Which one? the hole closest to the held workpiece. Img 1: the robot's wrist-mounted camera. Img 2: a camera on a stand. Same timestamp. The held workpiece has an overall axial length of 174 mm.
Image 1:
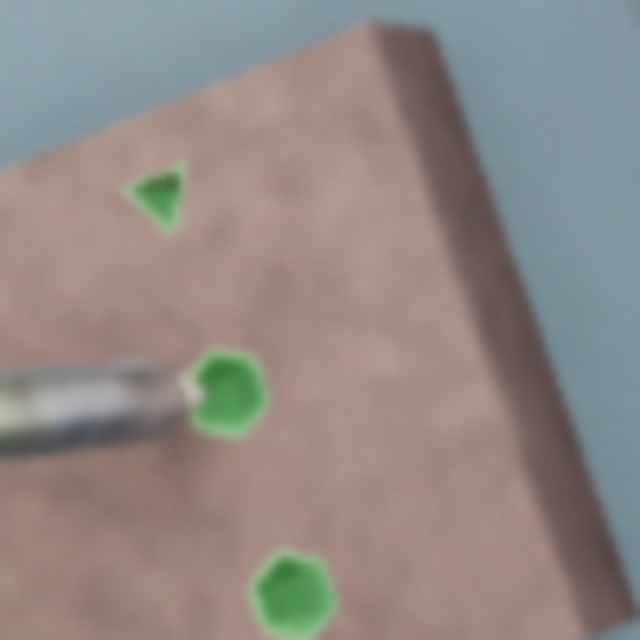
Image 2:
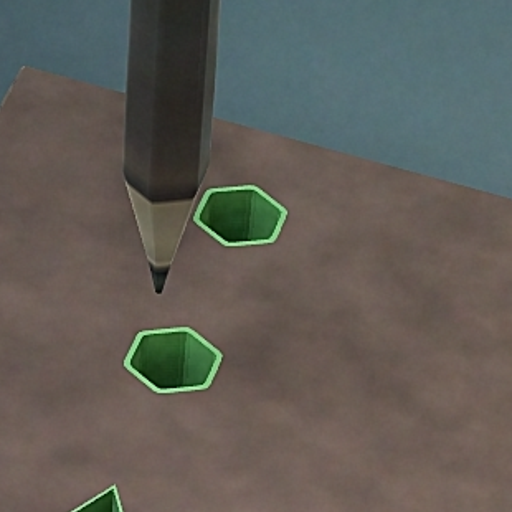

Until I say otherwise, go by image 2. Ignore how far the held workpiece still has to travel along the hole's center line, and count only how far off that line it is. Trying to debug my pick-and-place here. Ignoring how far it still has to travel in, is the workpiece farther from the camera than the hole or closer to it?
Farther

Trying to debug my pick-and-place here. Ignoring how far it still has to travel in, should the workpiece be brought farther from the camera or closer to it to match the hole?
Closer
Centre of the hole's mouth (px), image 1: (226, 393)
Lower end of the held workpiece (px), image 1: (211, 392)
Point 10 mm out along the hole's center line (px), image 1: (184, 398)
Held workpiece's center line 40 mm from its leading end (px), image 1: (25, 412)
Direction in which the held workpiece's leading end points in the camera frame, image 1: [0.40, 0.10, 0.91]
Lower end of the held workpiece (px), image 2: (158, 291)
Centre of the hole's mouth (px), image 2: (173, 359)
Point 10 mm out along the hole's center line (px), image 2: (179, 280)
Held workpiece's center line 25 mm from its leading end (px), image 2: (171, 76)
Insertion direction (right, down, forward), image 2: [-0.17, 0.66, 0.73]
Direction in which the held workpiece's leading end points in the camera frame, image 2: [-0.16, 0.66, 0.73]
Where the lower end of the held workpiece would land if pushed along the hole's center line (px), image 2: (154, 353)
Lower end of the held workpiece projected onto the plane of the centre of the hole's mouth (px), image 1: (243, 388)

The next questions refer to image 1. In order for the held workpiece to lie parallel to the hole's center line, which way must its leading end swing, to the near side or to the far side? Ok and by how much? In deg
0°
